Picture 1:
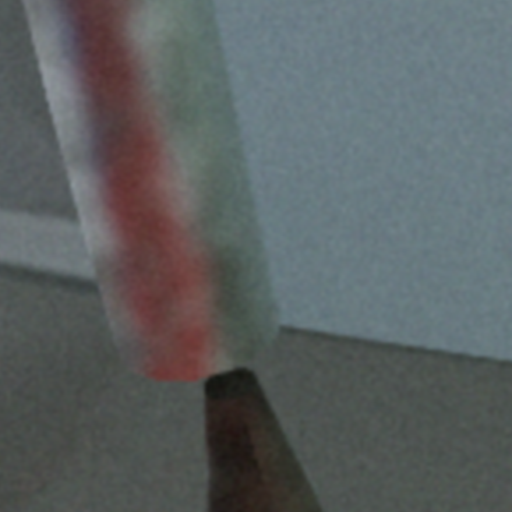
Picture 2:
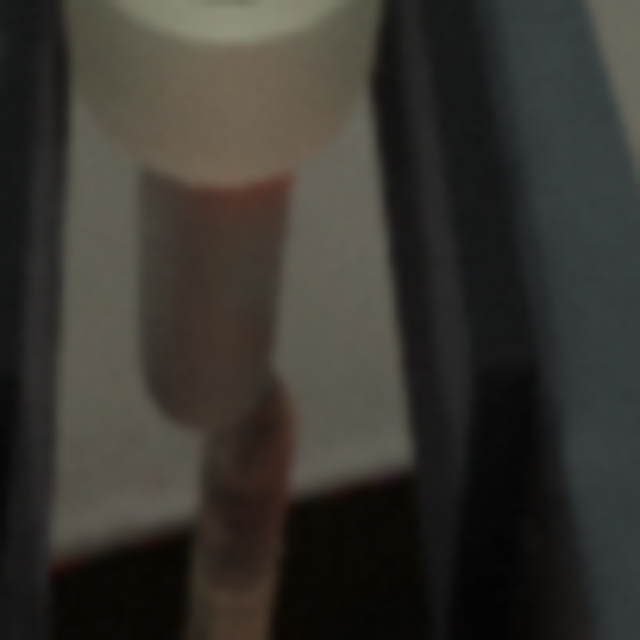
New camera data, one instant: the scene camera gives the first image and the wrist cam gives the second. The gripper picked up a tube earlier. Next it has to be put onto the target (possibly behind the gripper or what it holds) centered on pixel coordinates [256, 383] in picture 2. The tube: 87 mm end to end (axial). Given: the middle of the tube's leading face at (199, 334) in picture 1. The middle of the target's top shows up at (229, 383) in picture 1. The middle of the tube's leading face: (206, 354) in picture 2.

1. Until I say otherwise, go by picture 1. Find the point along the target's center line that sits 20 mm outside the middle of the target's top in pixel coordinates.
(165, 122)
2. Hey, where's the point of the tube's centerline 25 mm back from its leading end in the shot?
(120, 6)
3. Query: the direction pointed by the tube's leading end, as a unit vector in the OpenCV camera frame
[0.16, 0.93, 0.33]
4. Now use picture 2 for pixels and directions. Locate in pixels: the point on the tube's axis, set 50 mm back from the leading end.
(217, 119)
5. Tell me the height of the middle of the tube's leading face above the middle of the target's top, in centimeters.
0.17 cm
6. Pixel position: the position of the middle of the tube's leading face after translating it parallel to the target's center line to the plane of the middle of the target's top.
(206, 360)
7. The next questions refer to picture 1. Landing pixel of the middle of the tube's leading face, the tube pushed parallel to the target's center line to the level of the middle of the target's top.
(204, 353)
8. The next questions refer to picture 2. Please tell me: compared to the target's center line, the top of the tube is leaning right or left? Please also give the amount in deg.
0 degrees
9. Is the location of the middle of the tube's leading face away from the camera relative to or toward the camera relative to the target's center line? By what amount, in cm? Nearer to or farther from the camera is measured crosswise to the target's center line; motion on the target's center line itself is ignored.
Away, 0.14 cm
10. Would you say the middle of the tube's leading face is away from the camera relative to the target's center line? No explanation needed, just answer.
Yes
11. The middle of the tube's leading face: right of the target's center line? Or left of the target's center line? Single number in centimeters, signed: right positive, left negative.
-0.47
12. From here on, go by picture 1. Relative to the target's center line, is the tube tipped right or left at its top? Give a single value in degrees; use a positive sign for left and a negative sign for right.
0
